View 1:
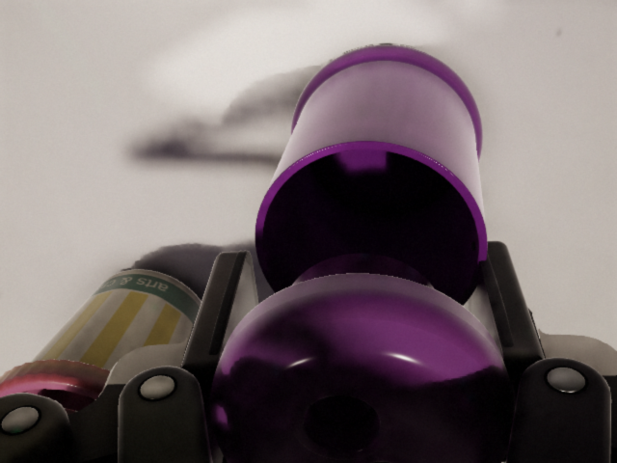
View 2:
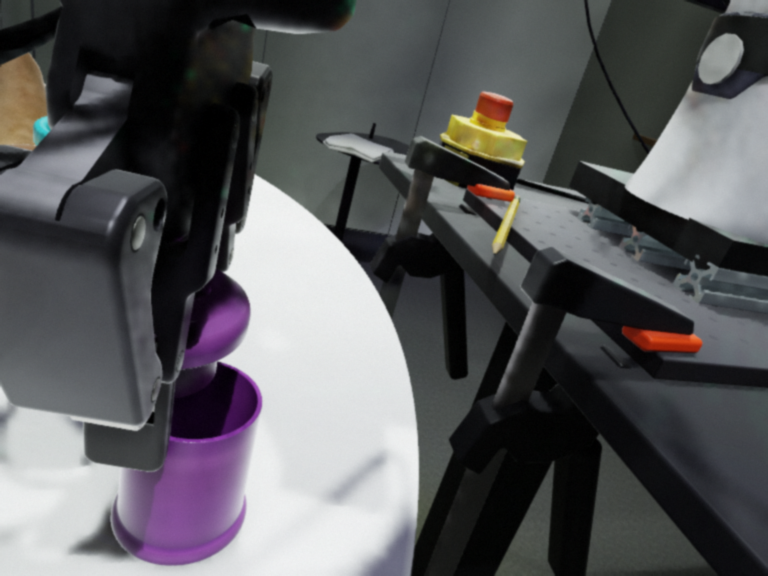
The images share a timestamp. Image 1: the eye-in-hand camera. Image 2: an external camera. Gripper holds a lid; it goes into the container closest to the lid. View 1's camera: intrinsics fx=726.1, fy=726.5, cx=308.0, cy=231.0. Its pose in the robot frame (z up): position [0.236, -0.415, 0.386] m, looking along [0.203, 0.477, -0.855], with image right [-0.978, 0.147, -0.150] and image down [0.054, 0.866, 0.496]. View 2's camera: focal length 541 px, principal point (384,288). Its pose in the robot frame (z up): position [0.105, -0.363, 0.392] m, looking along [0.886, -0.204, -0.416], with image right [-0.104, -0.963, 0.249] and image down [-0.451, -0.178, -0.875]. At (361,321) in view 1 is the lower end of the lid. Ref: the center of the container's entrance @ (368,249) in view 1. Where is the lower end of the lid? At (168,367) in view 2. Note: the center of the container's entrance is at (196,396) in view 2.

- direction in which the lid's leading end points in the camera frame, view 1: [0.08, -0.52, 0.85]
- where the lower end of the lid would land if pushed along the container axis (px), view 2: (166,389)
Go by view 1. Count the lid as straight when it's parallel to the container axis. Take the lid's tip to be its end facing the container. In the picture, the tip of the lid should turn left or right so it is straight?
right
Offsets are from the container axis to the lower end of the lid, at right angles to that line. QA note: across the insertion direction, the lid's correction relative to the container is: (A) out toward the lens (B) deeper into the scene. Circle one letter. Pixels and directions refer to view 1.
A
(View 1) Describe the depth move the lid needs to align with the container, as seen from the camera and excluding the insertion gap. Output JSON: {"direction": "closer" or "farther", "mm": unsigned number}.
{"direction": "closer", "mm": 9.8}
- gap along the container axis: 8.8 mm
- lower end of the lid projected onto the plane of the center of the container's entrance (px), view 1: (365,293)
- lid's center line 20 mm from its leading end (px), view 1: (360,400)
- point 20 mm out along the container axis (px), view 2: (203,345)
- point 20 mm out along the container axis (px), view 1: (358,313)
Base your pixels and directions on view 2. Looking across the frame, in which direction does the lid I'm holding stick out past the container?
To the left.
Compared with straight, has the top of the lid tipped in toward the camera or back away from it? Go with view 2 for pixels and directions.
It has tipped 4 degrees in toward the camera.
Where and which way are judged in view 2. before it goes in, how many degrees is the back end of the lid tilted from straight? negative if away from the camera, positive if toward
+4°
